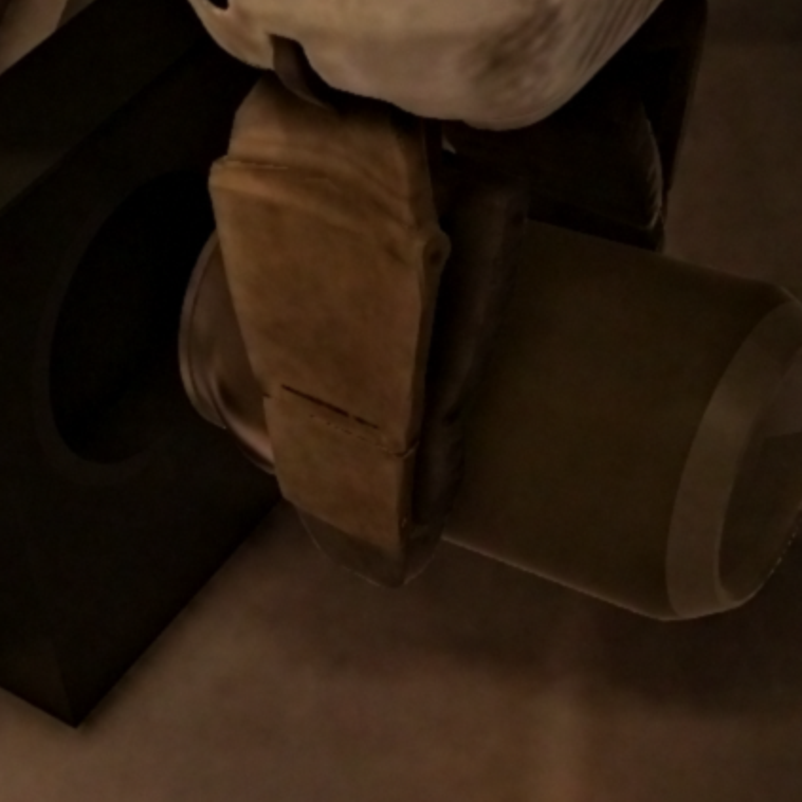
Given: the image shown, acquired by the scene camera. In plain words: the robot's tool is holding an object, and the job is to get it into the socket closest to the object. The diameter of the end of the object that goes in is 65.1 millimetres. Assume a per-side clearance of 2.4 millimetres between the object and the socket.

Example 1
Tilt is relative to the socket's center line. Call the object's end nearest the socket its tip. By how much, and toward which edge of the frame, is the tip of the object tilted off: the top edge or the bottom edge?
3° toward the bottom edge

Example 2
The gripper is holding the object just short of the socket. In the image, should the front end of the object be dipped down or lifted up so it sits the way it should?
up

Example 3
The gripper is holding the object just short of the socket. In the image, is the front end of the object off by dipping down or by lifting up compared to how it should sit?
down

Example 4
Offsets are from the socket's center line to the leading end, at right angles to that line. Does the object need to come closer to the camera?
No.

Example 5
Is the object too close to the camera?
Yes.

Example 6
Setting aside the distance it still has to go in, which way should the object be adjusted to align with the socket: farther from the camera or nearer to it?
Farther

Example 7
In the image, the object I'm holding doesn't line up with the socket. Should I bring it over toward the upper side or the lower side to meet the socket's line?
lower

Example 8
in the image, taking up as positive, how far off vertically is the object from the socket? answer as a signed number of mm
+11.9 mm

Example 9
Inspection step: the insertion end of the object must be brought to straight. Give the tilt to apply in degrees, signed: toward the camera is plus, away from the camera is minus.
5°

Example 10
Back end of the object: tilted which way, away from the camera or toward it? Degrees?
Toward the camera, 5°

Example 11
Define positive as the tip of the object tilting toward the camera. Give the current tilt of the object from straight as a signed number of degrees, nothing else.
-5
